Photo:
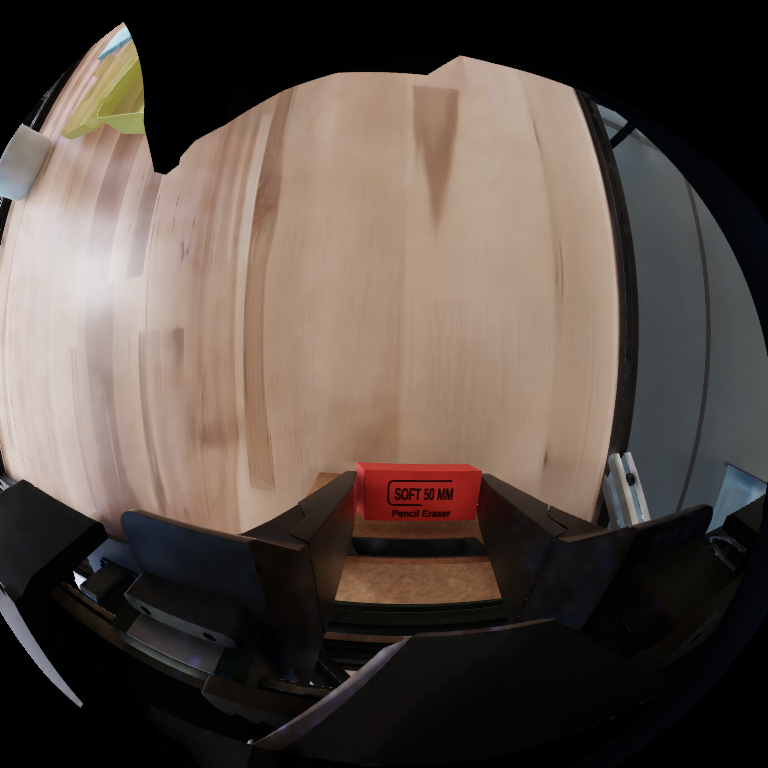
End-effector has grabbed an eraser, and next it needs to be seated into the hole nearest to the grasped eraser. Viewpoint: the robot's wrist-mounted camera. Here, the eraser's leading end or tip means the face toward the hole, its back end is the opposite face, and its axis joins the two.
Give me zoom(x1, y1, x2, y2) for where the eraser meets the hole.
zoom(300, 420, 510, 630)
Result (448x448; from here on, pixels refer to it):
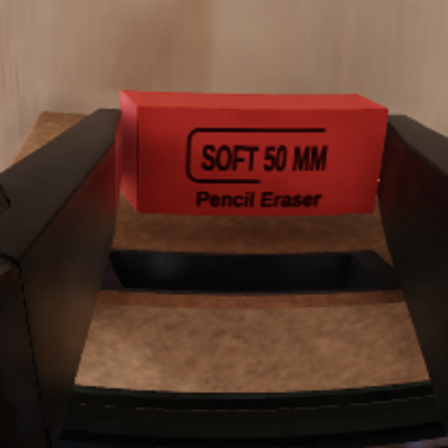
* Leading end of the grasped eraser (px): [245, 206]
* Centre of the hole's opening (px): [243, 273]
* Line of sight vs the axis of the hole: 54 degrees
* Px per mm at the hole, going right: 6.0
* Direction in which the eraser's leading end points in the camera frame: [-0.03, 0.99, 0.13]
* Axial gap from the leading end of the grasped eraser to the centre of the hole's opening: 8.6 mm
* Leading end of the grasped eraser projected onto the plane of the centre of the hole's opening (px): [242, 245]
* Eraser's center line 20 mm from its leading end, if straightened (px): [253, 101]
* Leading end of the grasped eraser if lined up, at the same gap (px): [247, 232]
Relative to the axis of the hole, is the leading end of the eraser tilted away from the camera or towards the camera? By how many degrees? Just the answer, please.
Away, 1 degree
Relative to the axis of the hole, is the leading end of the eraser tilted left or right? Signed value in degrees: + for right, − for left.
0
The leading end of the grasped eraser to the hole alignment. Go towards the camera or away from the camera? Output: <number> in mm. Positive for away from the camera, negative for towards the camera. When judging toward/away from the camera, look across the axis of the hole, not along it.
-8.5
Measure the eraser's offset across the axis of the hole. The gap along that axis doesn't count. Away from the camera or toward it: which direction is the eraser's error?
Away from the camera.
